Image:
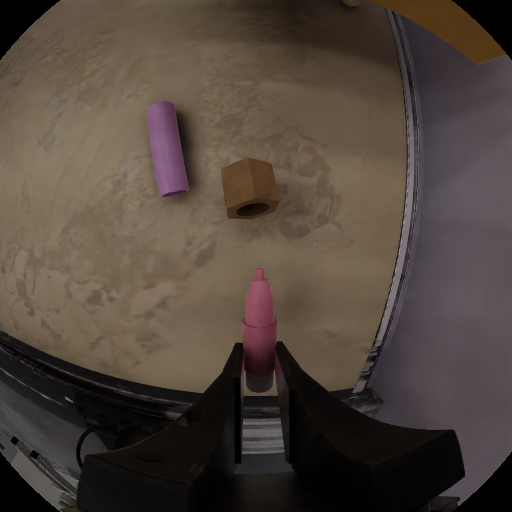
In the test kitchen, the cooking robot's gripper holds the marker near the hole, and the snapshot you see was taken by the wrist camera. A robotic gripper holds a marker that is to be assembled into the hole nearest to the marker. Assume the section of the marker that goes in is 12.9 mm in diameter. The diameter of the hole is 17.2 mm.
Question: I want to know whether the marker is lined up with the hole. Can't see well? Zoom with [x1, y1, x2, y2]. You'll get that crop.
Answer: [150, 160, 350, 360]
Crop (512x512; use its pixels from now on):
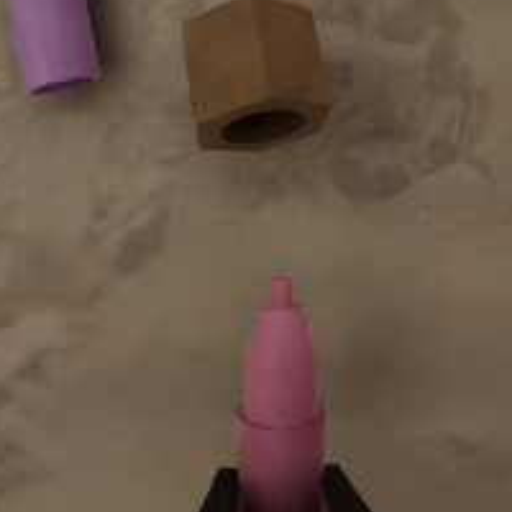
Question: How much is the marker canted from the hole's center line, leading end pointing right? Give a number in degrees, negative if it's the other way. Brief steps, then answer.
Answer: Leading end at [281, 274]
50 mm back along its center line: [280, 484]
If it were straight, that would be at [323, 504]
The difference has a component of 40.4 px left
At about 4.51 px/mm, that's 40.4 / 4.51 = 9.0 mm
Its rear end leans asin(9.0 / 50) = 10° that way, so its leading end points right
Final answer: +10
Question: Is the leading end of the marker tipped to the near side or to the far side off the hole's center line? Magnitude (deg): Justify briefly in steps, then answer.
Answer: If it were straight, the marker would be seen about 84° from end-on
It's seen about 100° from end-on
Its rear end leans 100 - 84 = 16° to the far side, so its leading end points to the near side
Final answer: 16 degrees to the near side
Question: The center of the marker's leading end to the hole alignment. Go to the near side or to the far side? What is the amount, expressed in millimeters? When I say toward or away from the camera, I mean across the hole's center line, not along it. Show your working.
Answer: Leading end at [281, 274], hole at [263, 128]
Gap along the axis ≈ 27.8 mm
Pushed straight in, it lands at [257, 149]
Its miss has a component of 19.5 px to the far side
Scale that way ≈ 1.59 px/mm
Offset = 19.5 / 1.59 = 12.3 mm
Final answer: 12.3 mm to the near side
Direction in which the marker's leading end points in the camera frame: [0.00, -0.99, -0.12]
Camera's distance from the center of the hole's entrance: 11.3 cm
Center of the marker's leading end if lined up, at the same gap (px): [289, 266]
